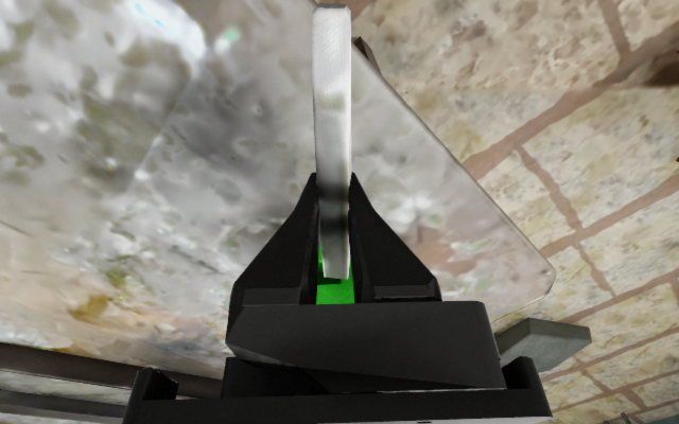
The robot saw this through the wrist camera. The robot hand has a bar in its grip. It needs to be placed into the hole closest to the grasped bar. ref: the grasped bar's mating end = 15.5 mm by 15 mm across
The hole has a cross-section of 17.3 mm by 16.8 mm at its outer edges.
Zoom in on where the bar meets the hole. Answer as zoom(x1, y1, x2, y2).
zoom(290, 200, 400, 310)
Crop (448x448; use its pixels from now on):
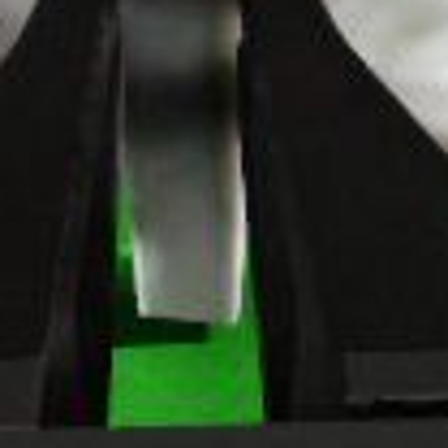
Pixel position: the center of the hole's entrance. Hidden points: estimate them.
(156, 293)
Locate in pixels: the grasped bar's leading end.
(193, 277)
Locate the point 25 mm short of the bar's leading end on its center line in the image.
(190, 187)
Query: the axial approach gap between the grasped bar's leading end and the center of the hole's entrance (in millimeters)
4.7
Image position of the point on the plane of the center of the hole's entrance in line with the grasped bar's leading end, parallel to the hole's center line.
(193, 292)
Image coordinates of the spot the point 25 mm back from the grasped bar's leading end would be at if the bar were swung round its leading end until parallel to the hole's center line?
(191, 189)
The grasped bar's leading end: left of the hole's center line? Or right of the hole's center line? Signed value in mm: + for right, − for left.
+5.8
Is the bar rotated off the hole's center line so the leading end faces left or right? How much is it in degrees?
0°
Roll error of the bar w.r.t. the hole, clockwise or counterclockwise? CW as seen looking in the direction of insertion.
clockwise
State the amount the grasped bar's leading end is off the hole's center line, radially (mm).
5.8
